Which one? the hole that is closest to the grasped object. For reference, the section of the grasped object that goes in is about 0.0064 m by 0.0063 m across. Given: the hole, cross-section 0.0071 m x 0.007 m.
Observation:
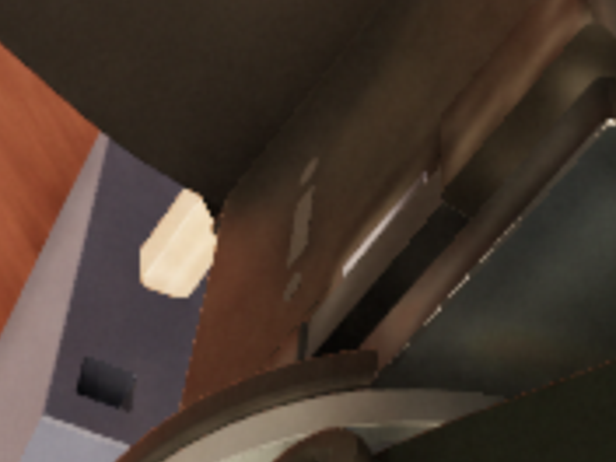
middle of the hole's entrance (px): (107, 383)
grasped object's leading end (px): (161, 277)
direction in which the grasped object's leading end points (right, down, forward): [-0.55, 0.78, 0.30]
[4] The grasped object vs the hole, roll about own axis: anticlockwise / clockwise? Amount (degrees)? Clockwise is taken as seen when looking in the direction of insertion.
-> 8° anticlockwise
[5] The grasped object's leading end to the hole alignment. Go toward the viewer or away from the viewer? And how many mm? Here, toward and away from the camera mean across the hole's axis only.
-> 4.3 mm toward
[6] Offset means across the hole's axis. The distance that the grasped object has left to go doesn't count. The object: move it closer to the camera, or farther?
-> Closer
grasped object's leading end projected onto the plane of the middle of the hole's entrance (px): (116, 363)
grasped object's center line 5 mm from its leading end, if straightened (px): (178, 244)
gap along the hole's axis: 13.5 mm
